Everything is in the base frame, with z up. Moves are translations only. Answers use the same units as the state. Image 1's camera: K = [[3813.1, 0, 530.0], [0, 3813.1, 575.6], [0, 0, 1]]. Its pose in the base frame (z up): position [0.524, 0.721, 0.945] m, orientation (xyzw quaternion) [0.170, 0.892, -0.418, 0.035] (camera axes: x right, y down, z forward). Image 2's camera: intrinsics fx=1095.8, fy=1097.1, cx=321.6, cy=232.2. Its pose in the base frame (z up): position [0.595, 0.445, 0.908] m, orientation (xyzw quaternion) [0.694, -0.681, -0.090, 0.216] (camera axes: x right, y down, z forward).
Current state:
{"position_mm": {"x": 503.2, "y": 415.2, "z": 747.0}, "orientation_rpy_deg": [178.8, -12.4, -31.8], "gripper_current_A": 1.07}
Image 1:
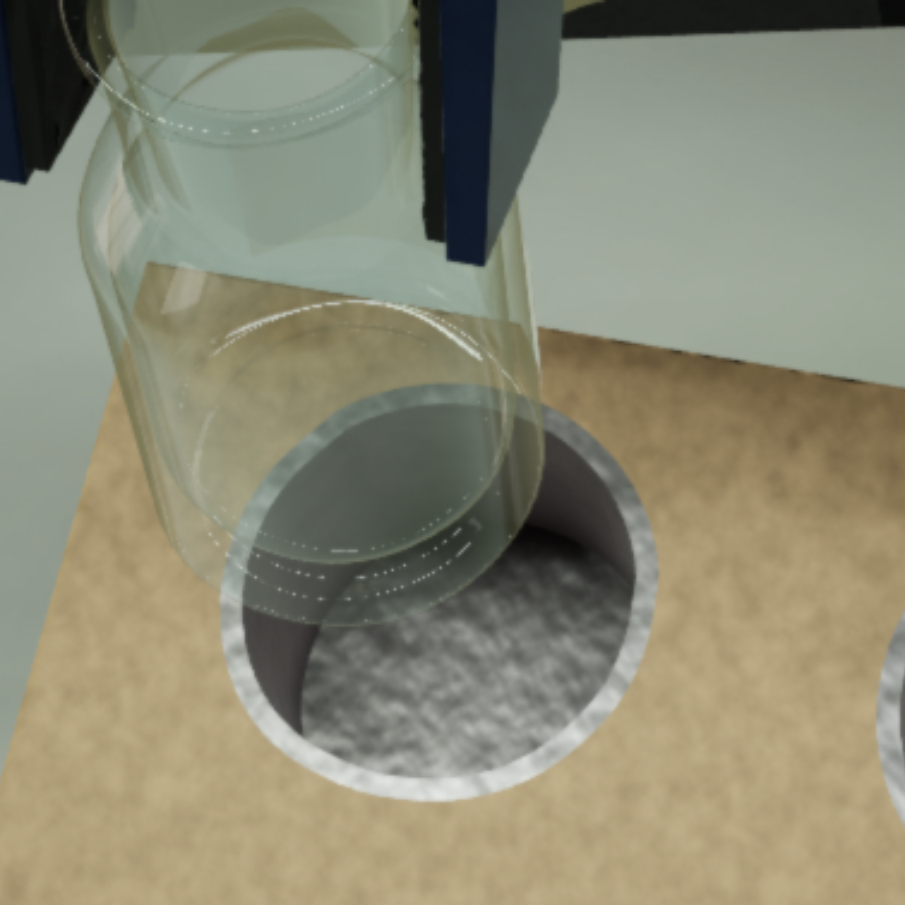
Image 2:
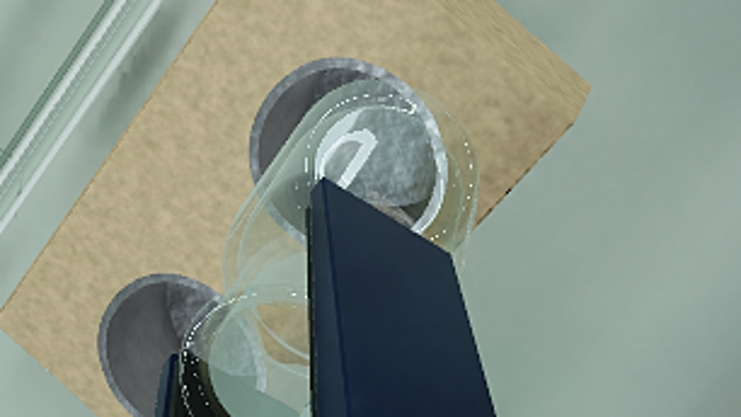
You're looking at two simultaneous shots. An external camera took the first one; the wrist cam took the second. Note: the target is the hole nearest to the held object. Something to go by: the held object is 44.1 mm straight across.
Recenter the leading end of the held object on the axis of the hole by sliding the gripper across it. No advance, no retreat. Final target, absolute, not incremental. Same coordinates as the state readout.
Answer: {"x": 499.4, "y": 426.8, "z": 741.0}
